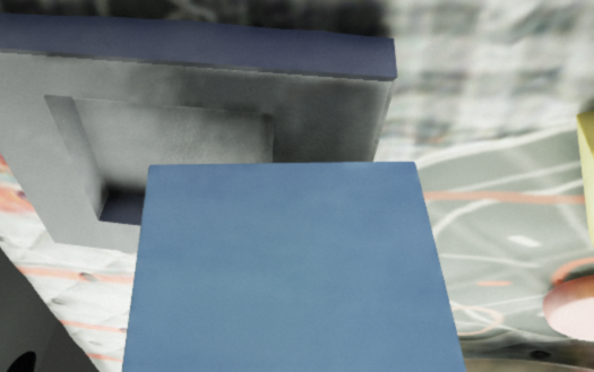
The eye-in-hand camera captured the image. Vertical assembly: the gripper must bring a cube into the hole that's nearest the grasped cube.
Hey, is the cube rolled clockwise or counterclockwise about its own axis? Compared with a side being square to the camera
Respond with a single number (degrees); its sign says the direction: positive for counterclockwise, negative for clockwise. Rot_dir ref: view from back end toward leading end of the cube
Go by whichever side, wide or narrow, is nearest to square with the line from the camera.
-2.9
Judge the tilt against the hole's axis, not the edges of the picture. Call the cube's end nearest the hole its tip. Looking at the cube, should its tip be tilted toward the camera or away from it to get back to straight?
away
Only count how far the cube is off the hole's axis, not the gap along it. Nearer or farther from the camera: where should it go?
farther
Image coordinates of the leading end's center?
[276, 224]
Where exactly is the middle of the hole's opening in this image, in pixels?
[170, 177]
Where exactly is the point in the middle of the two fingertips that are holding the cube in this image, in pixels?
[284, 318]
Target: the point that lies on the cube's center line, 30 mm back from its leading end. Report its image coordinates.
[281, 338]
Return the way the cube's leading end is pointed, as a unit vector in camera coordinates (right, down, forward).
[0.01, -0.81, 0.59]
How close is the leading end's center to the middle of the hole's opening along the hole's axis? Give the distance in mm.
13.1 mm
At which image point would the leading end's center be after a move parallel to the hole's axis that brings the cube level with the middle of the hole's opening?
[280, 185]
